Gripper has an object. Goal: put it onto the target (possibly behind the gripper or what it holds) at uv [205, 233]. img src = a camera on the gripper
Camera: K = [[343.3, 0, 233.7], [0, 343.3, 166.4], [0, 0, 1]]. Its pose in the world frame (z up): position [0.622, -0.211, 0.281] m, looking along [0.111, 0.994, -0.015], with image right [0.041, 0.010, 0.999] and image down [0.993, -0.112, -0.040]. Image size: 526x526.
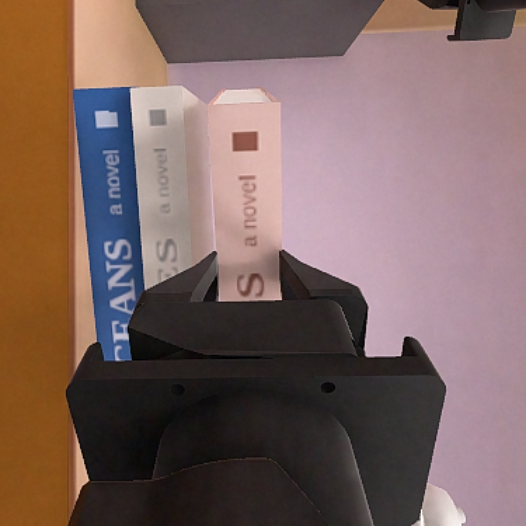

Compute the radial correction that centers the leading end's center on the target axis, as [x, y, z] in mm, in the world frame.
[-1.0, 23.0, 0.0]
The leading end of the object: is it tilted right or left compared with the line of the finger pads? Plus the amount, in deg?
Left, 90°
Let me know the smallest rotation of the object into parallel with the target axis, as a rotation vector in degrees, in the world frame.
[-1, 0, 0]
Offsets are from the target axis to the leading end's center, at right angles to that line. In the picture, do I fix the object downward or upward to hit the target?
Fix it upward in the picture.
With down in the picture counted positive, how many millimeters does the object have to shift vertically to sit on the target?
-8.0 mm
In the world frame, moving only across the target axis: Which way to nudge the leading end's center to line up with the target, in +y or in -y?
+y
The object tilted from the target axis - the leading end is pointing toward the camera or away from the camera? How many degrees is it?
Away, 1°
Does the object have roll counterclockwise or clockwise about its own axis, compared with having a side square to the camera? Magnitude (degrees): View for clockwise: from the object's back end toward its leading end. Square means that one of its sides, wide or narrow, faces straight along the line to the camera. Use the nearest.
Counterclockwise, 28°
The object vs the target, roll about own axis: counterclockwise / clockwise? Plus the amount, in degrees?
Counterclockwise, 9°
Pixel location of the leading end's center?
(225, 242)
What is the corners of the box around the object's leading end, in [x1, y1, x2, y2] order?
[206, 88, 233, 457]
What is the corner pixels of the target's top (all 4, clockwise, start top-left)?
(181, 85), (206, 104), (217, 310), (202, 441)
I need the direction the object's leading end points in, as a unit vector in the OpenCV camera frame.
[-1.00, 0.04, 0.03]
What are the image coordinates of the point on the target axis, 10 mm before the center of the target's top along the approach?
(216, 233)
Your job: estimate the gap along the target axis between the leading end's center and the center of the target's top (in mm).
18.8 mm
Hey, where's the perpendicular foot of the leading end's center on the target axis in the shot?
(226, 232)
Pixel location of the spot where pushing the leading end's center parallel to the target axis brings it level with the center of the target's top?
(202, 243)
